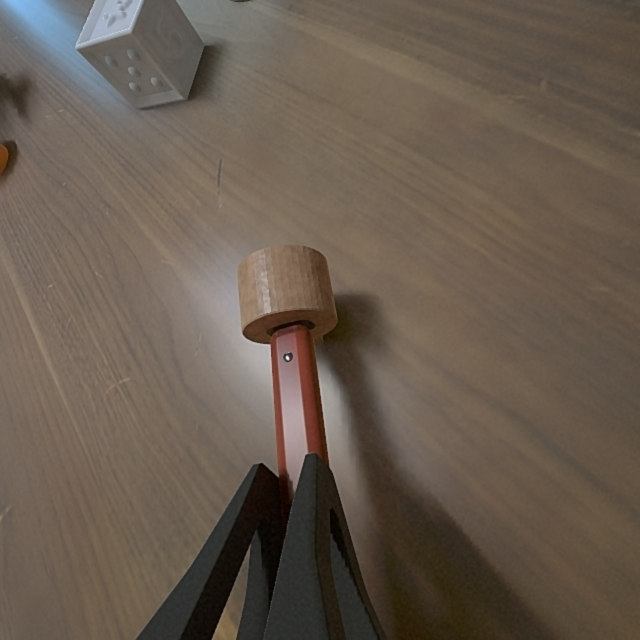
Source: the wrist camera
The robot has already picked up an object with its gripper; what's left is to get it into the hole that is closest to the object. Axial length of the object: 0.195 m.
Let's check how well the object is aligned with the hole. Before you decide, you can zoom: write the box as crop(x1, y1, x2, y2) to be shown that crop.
crop(200, 220, 410, 430)
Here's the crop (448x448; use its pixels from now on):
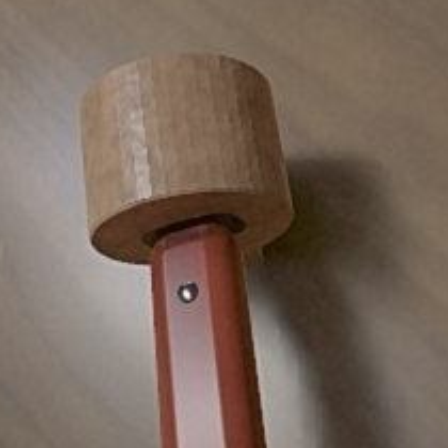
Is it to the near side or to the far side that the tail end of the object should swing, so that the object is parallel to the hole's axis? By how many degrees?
6° to the far side
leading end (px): (194, 233)
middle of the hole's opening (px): (193, 232)
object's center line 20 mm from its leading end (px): (203, 332)
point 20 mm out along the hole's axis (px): (206, 332)
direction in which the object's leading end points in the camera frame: [-0.12, -0.88, 0.46]
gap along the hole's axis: 1.1 mm
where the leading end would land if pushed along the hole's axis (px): (193, 228)
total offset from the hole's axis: 2.3 mm
